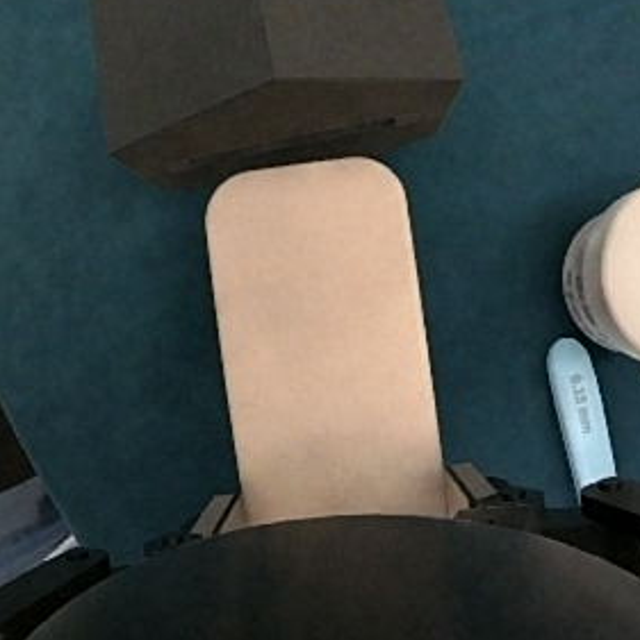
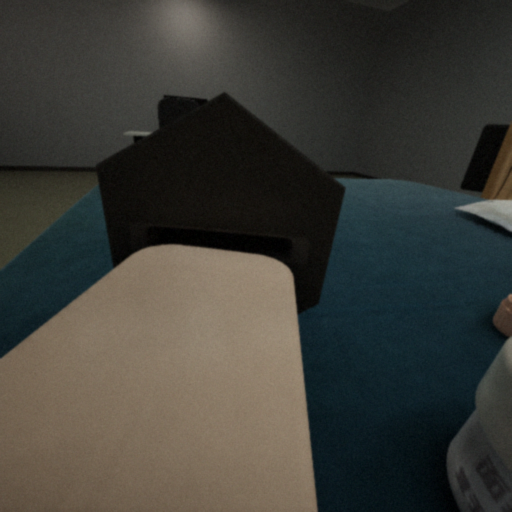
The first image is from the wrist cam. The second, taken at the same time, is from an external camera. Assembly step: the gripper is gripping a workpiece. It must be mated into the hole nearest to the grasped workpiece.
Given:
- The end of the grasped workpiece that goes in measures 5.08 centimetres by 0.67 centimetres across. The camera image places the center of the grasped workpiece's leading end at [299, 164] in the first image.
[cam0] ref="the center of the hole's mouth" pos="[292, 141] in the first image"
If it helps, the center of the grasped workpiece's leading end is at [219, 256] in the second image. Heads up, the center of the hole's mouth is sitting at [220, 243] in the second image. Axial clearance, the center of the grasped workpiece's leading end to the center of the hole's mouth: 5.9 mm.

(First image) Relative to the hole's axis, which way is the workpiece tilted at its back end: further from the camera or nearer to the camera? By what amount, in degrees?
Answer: 1 deg nearer

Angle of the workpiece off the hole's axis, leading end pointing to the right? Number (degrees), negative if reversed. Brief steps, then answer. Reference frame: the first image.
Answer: Leading end at [299, 164]
50 mm back along its center line: [325, 361]
If it were straight, that would be at [340, 358]
The difference has a component of 14.6 px to the left
At about 4.04 px/mm, that's 14.6 / 4.04 = 3.6 mm
Its back end leans asin(3.6 / 50) = 4° that way, so its leading end points to the right
=> 4

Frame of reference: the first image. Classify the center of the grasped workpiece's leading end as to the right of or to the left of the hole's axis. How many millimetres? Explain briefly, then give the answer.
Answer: Leading end at [299, 164], hole at [292, 141]
Gap along the axis ≈ 5.9 mm
Pushed straight in, it lands at [295, 143]
Its miss has a component of 1.9 px to the right
Scale that way ≈ 3.96 px/mm
Offset = 1.9 / 3.96 = 0.5 mm
=> 0.5 mm right

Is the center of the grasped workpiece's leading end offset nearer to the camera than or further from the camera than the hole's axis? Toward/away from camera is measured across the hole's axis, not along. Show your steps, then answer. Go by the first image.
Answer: The first image: leading end at [299, 164], hole at [292, 141]
The second image: leading end at [219, 256], hole at [220, 243]
Let g be the gap along the axis, d the offset away from the first image's camera, and s the offset to the right in the first image
s ≈ 0.5 mm
In the first image it looks 6.3 mm out along the axis: 0.97 g + 0.25 d = 6.3
In the second image it looks 4.4 mm out along the axis: 0.42 g + 0.88 d - 0.23 s = 4.4
Solving: g = 5.9 mm, d = 2.3 mm
=> further
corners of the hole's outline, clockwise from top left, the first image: [186, 160], [397, 115], [394, 125], [194, 167]
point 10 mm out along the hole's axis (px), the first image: [300, 179]
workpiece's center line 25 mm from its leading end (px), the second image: [199, 295]
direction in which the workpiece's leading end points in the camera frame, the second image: [0.08, -0.41, 0.91]
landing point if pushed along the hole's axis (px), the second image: [221, 249]
